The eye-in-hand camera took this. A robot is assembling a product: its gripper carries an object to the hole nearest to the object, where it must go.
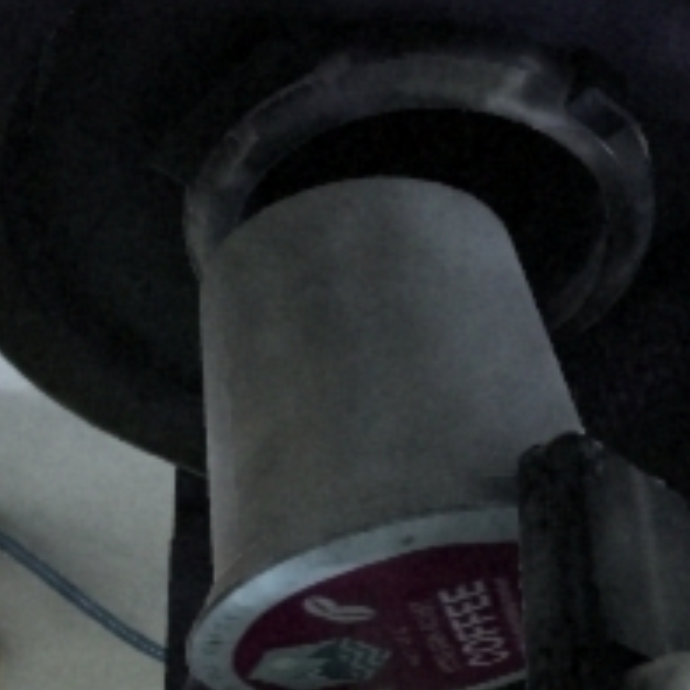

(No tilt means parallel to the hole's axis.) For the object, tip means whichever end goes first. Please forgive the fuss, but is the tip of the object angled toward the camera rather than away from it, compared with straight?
Yes
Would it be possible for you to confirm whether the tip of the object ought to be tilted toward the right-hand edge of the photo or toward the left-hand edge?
It ought to be tilted toward the right-hand edge.
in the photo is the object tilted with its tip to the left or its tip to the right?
left
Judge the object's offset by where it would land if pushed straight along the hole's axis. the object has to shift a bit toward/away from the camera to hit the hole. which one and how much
away, 2.6 mm
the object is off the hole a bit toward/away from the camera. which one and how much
toward, 2.6 mm
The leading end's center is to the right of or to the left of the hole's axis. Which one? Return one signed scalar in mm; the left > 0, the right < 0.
+8.2
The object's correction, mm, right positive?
8.2 mm
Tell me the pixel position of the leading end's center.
x=357, y=278
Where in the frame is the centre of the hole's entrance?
x=424, y=255
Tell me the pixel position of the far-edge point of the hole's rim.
x=430, y=374
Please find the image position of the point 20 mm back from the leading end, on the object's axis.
x=387, y=421
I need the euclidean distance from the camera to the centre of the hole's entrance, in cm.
17.9 cm
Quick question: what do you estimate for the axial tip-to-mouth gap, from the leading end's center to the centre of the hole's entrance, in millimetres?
5.3
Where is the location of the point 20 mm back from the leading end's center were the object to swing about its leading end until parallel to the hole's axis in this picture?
x=364, y=413
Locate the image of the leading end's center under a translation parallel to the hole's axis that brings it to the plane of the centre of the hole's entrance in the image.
x=355, y=245
